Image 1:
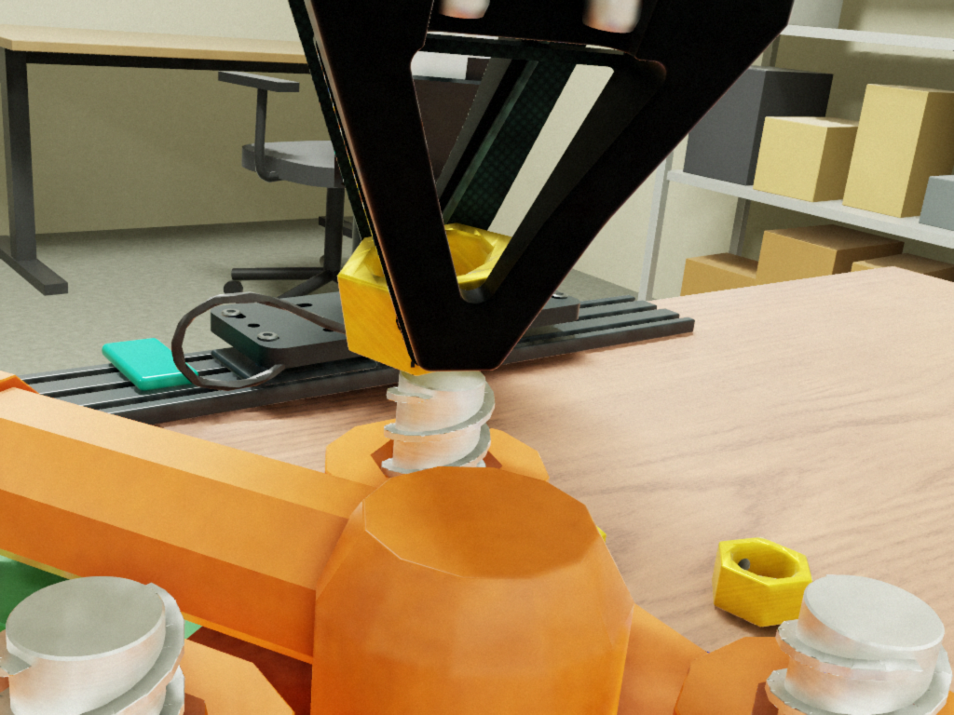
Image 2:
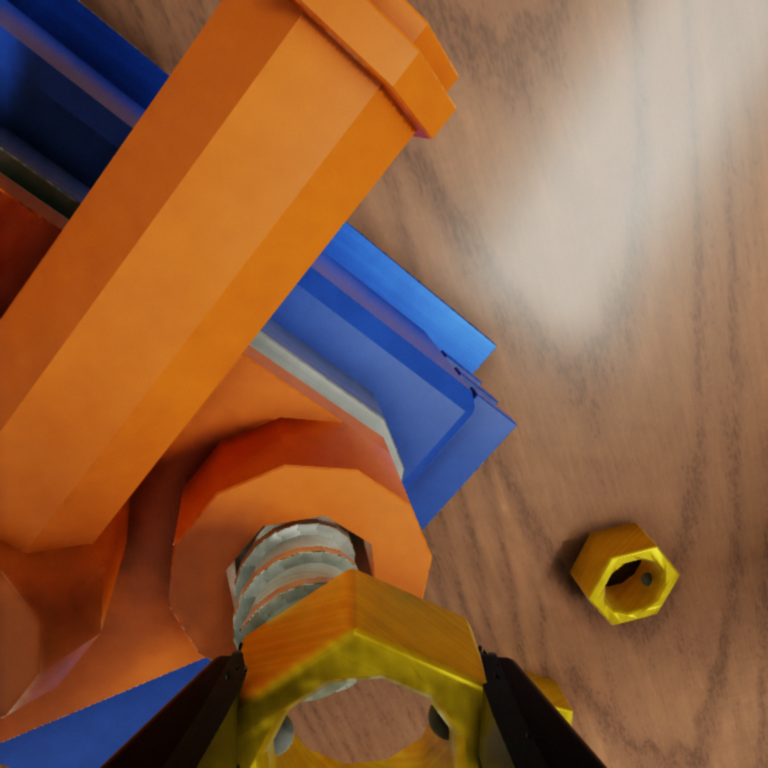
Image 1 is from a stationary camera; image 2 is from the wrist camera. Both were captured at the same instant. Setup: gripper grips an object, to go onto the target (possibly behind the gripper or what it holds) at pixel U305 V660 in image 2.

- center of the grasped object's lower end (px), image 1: (436, 332)
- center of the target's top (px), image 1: (442, 373)
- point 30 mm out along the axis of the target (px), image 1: (456, 213)
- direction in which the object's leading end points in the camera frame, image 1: [0.07, 0.87, 0.49]
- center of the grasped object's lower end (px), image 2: (360, 686)
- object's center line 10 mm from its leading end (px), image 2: (361, 736)
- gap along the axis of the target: 5.8 mm
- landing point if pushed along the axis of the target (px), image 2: (354, 654)
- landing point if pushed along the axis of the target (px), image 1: (434, 361)

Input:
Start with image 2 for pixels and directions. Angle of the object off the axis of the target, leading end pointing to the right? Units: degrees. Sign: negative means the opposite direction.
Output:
6

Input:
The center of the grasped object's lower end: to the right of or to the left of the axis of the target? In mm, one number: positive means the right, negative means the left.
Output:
6.7

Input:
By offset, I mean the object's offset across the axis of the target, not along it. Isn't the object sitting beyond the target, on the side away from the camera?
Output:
Yes

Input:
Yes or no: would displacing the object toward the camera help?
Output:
Yes

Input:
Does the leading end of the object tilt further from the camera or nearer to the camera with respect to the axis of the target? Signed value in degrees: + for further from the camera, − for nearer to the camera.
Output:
12

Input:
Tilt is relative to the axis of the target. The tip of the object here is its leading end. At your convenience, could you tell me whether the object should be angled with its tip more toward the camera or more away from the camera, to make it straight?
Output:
Toward

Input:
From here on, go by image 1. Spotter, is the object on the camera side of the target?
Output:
No

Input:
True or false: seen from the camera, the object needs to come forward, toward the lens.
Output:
True
